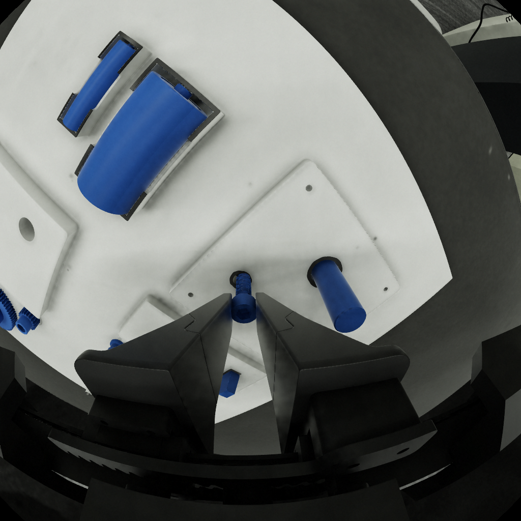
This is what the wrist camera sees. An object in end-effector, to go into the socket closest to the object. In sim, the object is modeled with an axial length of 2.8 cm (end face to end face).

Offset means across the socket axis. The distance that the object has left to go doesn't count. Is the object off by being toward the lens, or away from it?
Toward the lens, 2.1 mm.

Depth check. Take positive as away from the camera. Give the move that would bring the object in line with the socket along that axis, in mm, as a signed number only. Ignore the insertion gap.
+2.1

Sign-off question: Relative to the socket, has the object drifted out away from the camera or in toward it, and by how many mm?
In toward the camera, 2.1 mm

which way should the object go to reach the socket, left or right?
left

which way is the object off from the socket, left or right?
right

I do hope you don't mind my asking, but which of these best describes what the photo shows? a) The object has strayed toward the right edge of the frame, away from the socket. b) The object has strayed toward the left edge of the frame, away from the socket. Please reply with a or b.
a
